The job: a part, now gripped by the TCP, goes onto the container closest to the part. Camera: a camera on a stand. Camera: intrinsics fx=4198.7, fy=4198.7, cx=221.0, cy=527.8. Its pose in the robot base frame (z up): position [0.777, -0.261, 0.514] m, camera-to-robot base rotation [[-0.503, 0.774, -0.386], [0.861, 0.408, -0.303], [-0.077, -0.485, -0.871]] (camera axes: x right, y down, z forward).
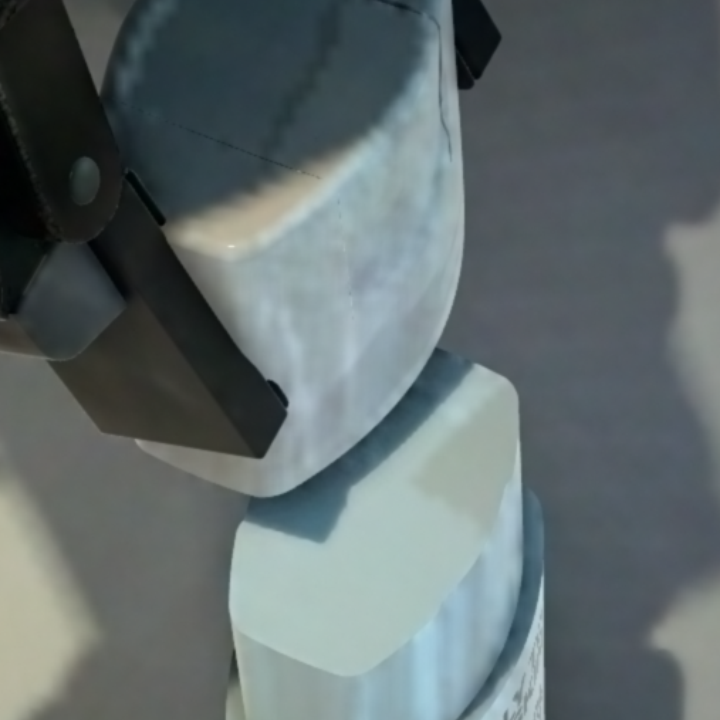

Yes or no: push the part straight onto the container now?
No. Shift the part 5.8 mm right and 20.0 mm towards the camera. Then guide it straight on.

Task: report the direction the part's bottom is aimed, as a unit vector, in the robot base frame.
[0.01, 0.02, -1.00]

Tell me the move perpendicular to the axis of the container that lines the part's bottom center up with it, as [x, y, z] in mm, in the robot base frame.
[13.1, 16.2, 0.0]

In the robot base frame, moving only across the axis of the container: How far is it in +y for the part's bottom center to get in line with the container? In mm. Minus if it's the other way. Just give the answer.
16.2

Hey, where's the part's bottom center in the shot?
(298, 312)

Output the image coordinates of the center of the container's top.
(374, 501)

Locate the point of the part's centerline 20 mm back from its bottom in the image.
(284, 204)

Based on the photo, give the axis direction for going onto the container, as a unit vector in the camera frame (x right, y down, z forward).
[0.08, 0.48, 0.87]

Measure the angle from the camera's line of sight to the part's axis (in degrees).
33

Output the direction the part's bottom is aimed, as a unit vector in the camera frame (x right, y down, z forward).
[0.09, 0.50, 0.86]

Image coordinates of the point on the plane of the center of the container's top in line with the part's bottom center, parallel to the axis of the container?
(302, 344)
